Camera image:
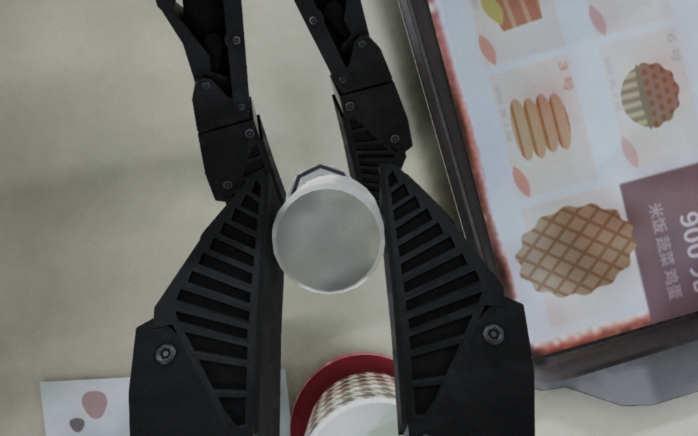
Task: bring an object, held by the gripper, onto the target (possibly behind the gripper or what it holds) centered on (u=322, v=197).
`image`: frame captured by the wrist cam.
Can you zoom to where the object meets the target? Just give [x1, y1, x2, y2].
[260, 150, 440, 330]
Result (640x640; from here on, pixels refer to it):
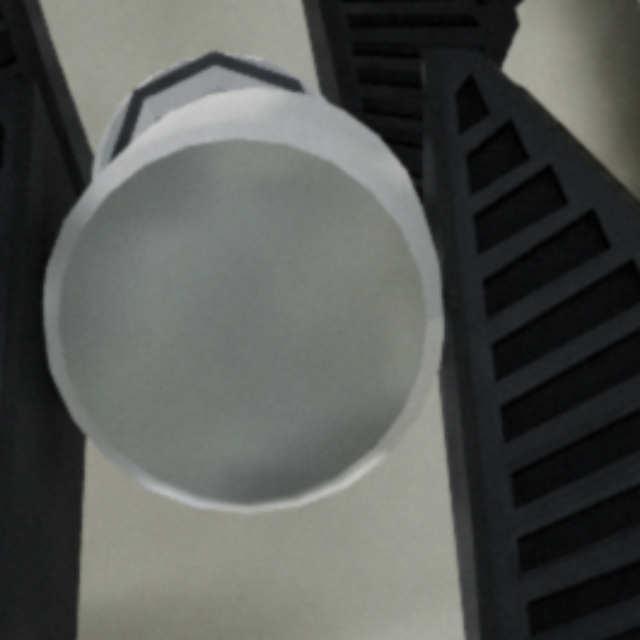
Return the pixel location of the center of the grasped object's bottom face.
(259, 259)
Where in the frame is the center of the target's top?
(222, 168)
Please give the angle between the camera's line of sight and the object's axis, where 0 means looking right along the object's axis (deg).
11°
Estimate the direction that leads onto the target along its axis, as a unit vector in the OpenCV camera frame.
[-0.04, 0.02, 1.00]
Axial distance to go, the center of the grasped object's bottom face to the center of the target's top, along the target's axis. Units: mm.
Hard to tell from nearly end-on: roughly 24 to 44 mm. A side view would help.
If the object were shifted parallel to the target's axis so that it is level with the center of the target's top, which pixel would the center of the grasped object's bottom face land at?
(256, 262)
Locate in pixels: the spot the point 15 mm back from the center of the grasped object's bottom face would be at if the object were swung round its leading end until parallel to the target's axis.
(261, 258)
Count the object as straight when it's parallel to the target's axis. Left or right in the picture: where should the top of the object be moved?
Right
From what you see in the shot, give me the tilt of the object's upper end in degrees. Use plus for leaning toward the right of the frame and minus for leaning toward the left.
-3°
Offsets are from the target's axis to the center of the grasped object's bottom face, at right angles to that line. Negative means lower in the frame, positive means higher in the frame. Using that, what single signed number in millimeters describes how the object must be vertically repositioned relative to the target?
+10.1 mm
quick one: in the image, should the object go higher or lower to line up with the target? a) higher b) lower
a
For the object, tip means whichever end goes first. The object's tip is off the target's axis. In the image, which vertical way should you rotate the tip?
Down
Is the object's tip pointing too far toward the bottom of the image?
No
